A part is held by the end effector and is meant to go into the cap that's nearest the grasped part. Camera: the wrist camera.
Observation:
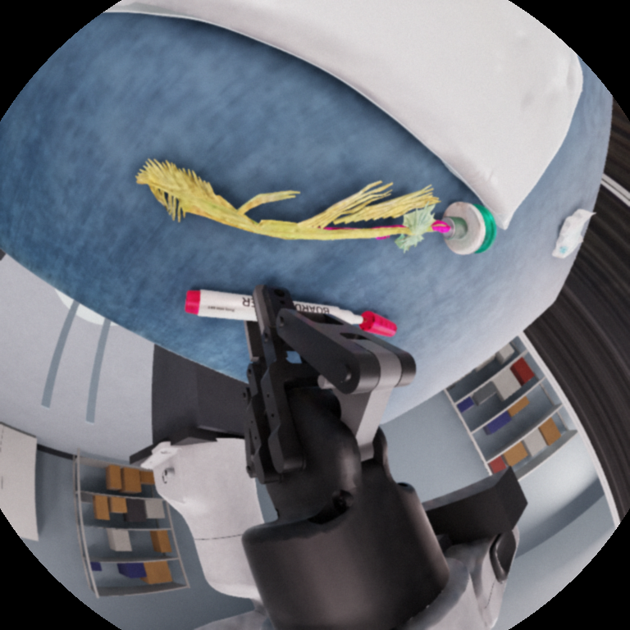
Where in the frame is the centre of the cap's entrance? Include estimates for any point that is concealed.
(366, 320)
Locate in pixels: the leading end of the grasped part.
(366, 320)
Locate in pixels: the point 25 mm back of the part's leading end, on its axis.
(342, 317)
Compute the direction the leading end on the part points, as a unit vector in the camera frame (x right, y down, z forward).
[0.85, 0.09, 0.51]
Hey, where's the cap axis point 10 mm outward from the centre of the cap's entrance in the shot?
(359, 318)
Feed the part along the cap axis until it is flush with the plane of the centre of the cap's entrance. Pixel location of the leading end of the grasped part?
(367, 320)
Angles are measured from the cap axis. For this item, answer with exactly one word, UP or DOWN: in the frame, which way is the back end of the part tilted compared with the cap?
DOWN
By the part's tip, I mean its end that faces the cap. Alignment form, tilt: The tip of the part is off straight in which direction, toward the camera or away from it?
The tip is off straight by 7° toward the camera.
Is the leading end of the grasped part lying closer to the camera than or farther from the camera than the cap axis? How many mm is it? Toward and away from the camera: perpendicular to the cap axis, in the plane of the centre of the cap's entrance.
0.5 mm closer
